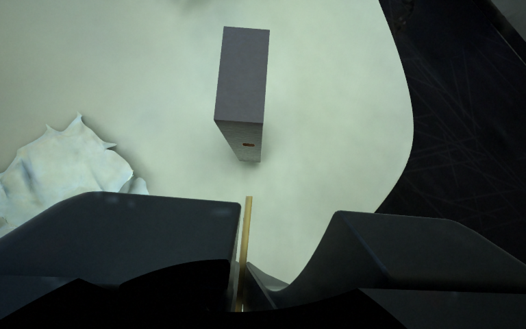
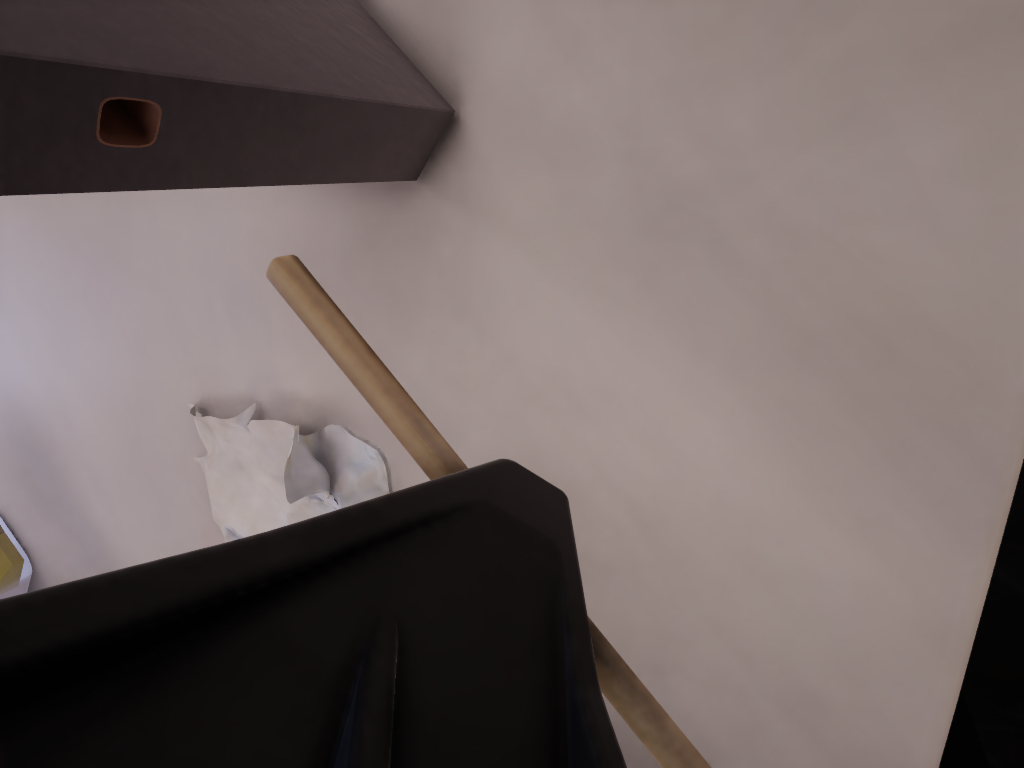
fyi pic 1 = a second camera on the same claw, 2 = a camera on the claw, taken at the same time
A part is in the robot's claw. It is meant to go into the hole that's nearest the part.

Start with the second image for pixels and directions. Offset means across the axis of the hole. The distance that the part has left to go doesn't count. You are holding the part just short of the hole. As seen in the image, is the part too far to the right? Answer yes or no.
Yes
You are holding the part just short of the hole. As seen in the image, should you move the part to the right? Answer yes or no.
No
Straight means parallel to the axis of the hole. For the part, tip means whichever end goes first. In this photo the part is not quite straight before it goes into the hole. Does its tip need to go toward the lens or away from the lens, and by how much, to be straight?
Away from the lens, 1.8°
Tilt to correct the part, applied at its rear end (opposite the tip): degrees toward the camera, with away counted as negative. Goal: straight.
1.8°
